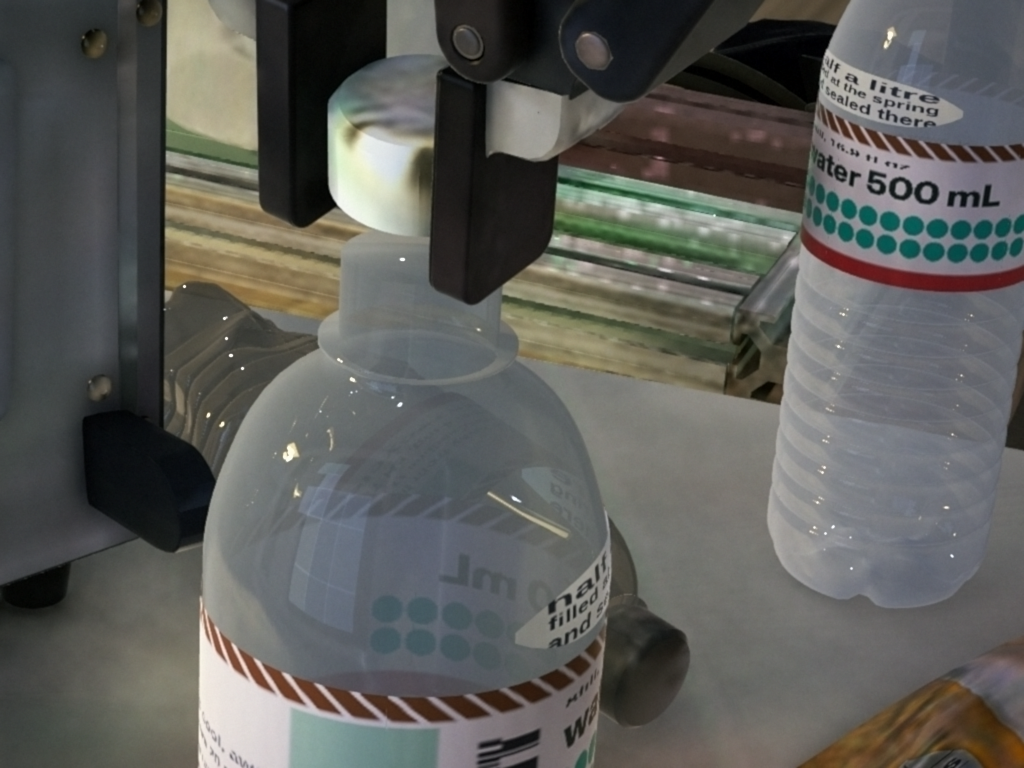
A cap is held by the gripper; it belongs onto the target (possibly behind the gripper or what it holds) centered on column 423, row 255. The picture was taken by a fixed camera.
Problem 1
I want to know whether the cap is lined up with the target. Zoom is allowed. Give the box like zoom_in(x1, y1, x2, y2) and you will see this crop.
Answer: zoom_in(270, 50, 620, 400)
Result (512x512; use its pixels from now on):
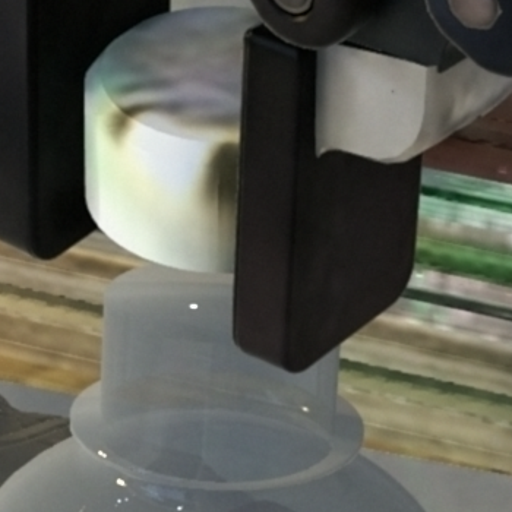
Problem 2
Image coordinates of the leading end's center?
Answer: (222, 192)
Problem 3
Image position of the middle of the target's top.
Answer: (223, 300)
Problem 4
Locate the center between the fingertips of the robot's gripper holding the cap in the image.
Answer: (193, 267)
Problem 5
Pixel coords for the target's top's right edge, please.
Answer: (344, 307)
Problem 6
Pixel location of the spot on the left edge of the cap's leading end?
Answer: (85, 187)
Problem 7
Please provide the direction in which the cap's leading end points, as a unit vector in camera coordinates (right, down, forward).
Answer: [-0.04, 0.77, 0.64]
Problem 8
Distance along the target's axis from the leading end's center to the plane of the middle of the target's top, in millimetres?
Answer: 11 mm
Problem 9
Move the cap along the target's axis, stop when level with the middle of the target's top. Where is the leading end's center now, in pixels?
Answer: (217, 299)
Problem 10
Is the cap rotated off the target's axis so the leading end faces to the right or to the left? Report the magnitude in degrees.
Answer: 1 degree right
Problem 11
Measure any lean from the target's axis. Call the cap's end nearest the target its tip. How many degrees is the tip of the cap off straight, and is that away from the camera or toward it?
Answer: 15°, away from the camera
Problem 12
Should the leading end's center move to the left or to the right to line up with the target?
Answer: right
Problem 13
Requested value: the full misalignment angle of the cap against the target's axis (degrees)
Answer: 15
